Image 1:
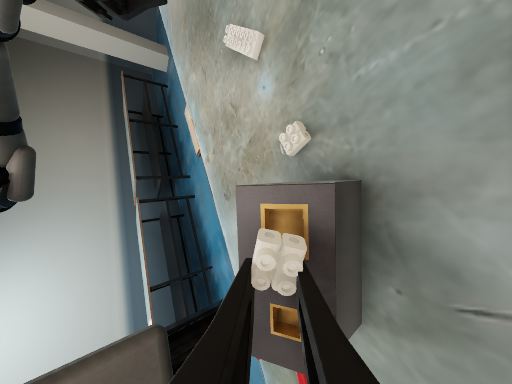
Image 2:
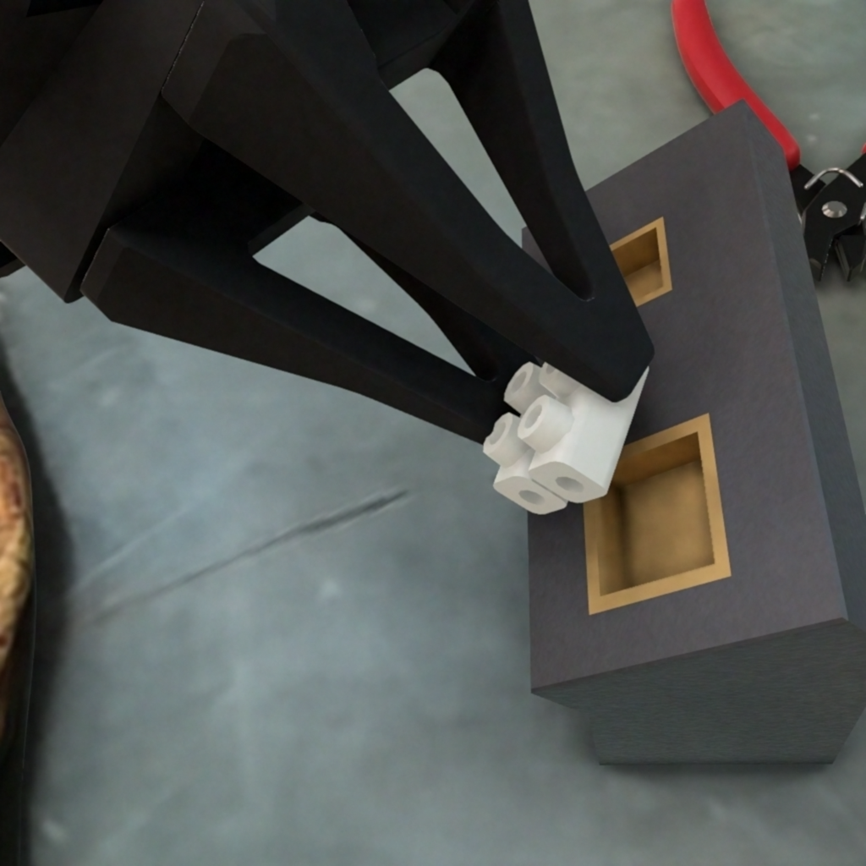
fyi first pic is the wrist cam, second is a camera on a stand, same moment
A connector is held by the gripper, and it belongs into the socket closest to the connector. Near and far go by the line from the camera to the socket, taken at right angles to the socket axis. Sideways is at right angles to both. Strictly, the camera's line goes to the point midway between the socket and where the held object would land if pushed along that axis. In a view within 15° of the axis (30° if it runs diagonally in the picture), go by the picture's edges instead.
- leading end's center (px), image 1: (275, 253)
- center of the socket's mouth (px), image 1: (283, 230)
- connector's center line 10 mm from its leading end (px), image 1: (276, 268)
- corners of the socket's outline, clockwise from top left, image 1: (264, 208), (303, 209), (304, 254), (265, 250)
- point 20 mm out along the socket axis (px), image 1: (274, 242)
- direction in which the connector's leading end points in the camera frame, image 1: [0.09, -0.31, 0.94]
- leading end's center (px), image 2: (594, 443)
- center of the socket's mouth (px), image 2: (648, 513)
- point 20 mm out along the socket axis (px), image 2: (580, 470)
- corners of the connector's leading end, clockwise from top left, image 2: (580, 402), (653, 368), (611, 493), (538, 515)
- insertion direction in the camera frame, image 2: [0.68, 0.40, 0.61]
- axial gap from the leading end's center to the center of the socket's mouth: 16.2 mm
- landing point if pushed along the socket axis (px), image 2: (648, 480)
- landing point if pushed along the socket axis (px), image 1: (283, 241)
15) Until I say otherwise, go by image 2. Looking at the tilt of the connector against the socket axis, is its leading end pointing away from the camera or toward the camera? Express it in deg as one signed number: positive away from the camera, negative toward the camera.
-21
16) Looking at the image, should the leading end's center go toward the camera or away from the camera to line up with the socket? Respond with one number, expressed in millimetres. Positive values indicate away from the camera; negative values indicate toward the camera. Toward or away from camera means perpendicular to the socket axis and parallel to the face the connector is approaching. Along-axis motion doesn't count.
-4.3
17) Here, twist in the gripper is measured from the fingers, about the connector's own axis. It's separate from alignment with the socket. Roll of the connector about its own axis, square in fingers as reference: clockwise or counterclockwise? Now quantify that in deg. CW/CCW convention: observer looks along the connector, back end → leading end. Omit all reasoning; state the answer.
clockwise, 15°
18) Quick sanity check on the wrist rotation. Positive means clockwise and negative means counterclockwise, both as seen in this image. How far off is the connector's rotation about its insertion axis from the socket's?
16°
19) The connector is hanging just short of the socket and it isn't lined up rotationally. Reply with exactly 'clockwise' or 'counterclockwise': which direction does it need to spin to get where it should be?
counterclockwise
